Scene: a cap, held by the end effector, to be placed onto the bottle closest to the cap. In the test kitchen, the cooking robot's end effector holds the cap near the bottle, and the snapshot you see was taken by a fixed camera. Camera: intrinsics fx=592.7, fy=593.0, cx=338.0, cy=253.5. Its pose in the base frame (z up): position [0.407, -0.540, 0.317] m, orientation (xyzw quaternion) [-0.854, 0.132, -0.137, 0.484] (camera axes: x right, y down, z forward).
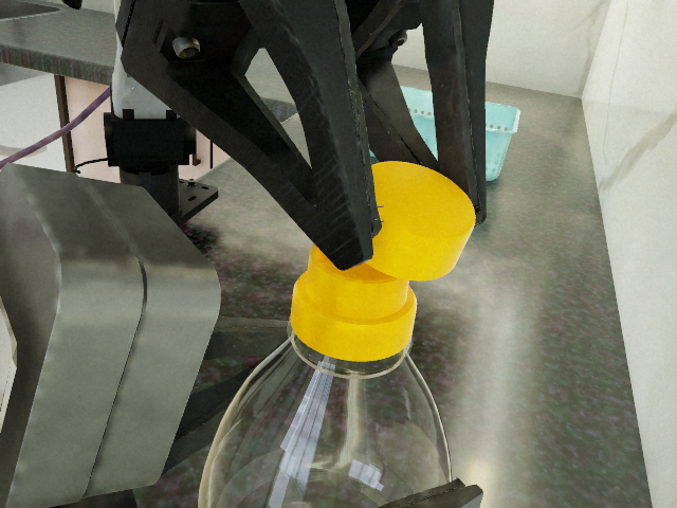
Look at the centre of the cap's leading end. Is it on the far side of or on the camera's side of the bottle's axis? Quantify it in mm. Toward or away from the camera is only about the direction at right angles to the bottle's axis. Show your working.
Lower end at [400, 237], bottle at [361, 254]
Gap along the axis ≈ 5.4 mm
Pushed straight on, it lands at [396, 257]
Its miss has a component of 2.9 px away from the camera
Scale that way ≈ 2.0 px/mm
Offset = 2.9 / 2.0 = 1.4 mm
=> far side, 1.4 mm
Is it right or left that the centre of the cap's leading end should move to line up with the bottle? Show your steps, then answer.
Lower end at [400, 237], bottle at [361, 254]
Gap along the axis ≈ 5.4 mm
Pushed straight on, it lands at [396, 257]
Its miss has a component of 35.6 px right
Scale that way ≈ 4.11 px/mm
Offset = 35.6 / 4.11 = 8.7 mm
=> left
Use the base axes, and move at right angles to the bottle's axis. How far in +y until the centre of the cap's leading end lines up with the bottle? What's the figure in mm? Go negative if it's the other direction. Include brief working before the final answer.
Move right ≈ -8.7 mm, along [0.87, -0.49, 0.00]
Move away from the camera ≈ -1.4 mm, along [0.49, 0.87, 0.00]
y: -8.7 × -0.49 + -1.4 × 0.87 = 3.0 mm
=> 3.0
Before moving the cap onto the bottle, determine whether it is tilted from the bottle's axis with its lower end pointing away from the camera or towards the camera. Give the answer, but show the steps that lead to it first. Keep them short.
If it were straight, the cap would be seen about 63° from end-on
It's seen about 53° from end-on
Its tail end leans 63 - 53 = 10° towards the camera, so its lower end points away from the camera
=> away
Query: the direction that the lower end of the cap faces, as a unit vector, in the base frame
[-0.05, 0.24, -0.97]
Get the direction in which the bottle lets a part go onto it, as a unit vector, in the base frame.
[0.00, 0.00, -1.00]
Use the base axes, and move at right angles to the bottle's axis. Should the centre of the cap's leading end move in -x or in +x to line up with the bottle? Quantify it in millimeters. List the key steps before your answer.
Move right ≈ -8.7 mm, along [0.87, -0.49, 0.00]
Move away from the camera ≈ -1.4 mm, along [0.49, 0.87, 0.00]
x: -8.7 × 0.87 + -1.4 × 0.49 = -8.3 mm
=> -x, 8.3 mm
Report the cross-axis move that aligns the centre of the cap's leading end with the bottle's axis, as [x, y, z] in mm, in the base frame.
[-8.3, 2.9, 0.0]
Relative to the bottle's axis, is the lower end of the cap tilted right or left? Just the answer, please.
left
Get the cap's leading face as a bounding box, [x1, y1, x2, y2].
[341, 199, 457, 281]
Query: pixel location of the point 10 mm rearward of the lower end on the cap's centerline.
[413, 205]
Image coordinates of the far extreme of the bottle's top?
[366, 231]
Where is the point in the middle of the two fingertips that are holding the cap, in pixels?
[414, 238]
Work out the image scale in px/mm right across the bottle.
4.1
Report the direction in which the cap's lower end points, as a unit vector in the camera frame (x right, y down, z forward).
[-0.24, 0.72, 0.65]
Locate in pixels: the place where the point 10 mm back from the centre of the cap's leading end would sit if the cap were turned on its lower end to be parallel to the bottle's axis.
[406, 200]
